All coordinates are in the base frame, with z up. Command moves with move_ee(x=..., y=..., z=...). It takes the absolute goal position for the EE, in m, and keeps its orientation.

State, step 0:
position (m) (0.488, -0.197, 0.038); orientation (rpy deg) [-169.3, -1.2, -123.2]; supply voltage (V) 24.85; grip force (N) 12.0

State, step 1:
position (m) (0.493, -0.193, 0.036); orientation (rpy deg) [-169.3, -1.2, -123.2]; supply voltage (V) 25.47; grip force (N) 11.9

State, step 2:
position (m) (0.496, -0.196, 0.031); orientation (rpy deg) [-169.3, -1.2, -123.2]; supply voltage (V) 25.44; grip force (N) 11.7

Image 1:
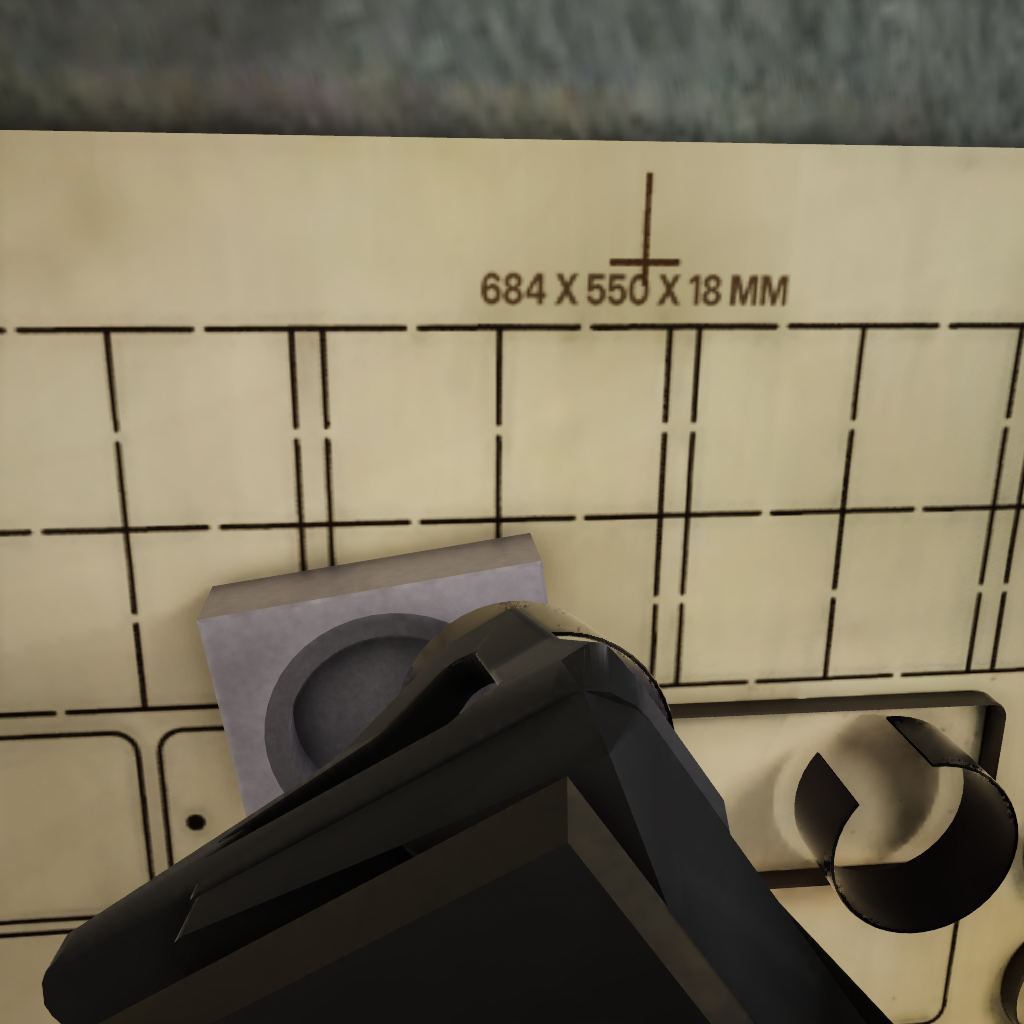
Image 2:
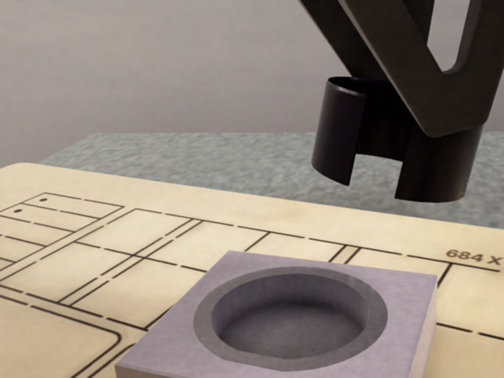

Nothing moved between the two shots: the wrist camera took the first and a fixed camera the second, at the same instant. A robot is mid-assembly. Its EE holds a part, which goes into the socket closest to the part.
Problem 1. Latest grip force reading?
11.7 N
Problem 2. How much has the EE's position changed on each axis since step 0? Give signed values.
(0.008, 0.001, -0.007)
